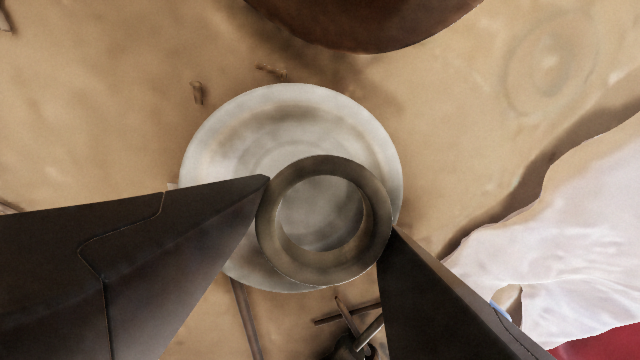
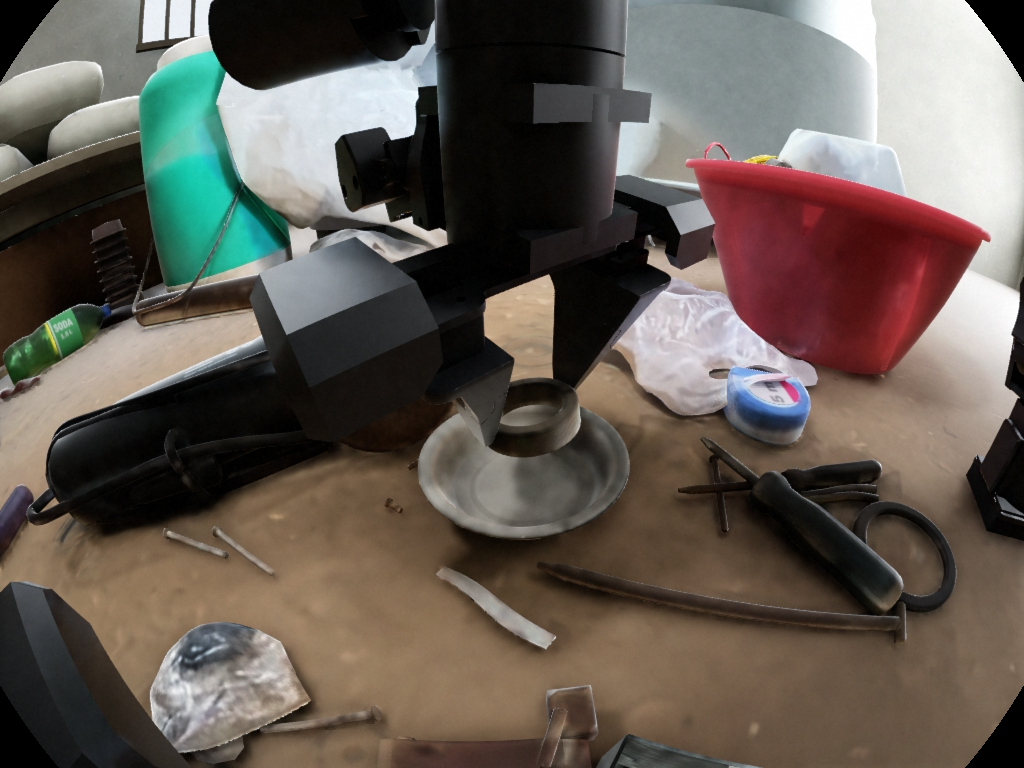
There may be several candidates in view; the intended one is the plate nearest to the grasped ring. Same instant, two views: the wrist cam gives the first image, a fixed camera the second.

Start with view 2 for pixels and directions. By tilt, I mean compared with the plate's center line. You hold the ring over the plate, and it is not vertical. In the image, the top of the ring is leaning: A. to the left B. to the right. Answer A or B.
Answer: A

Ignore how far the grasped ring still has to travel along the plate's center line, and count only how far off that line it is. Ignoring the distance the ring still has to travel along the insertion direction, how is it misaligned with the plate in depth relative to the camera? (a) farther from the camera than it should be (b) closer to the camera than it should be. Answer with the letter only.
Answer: a

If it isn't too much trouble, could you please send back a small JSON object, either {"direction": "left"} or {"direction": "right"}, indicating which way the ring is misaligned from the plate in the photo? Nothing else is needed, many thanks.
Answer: {"direction": "right"}

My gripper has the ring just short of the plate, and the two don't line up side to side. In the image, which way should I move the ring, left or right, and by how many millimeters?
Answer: Left, 4.3 mm
